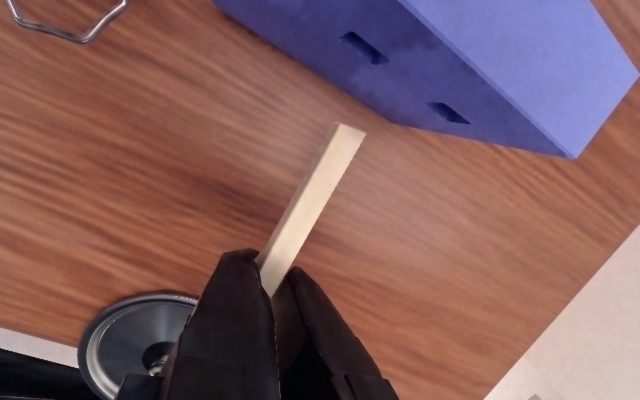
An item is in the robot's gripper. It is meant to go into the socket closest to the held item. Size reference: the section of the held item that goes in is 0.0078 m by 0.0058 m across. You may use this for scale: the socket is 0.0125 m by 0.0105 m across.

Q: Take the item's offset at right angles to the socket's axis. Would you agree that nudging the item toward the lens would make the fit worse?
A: Yes
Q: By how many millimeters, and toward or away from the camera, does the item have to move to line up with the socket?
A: 5.5 mm away from the camera.
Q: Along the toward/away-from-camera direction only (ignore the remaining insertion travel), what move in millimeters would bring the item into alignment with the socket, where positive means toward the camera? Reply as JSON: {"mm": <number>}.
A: {"mm": -5.5}
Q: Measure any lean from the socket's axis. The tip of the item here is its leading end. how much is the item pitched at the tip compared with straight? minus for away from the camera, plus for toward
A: -2°
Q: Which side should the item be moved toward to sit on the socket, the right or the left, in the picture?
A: left
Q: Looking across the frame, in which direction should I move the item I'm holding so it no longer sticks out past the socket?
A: To the left.
